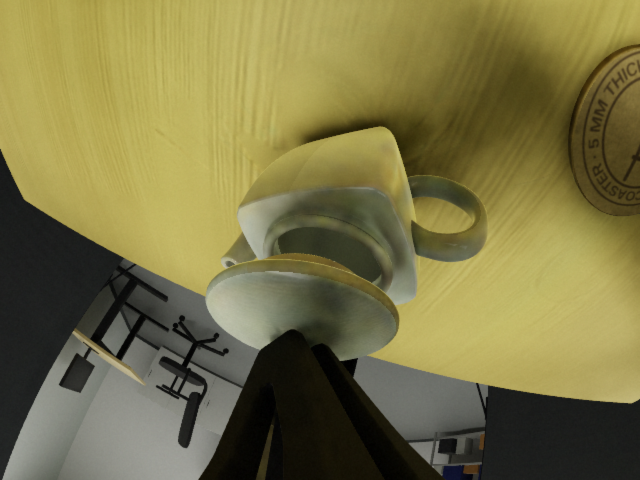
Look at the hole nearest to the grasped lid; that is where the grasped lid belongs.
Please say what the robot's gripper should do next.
Tilt the grasped lid's tail end 9° left, pivoting on its leading end. Move the grasped lid 3.5 mm right and 7.0 mm to the far side. Then slide it straight in.
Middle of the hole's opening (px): (324, 271)
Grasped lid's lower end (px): (305, 291)
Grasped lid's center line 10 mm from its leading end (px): (300, 319)
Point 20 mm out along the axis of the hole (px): (307, 319)
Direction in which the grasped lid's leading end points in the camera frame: [0.11, -0.73, 0.67]
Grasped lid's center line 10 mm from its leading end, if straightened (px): (295, 318)
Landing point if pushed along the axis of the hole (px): (318, 256)
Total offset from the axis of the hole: 7.9 mm
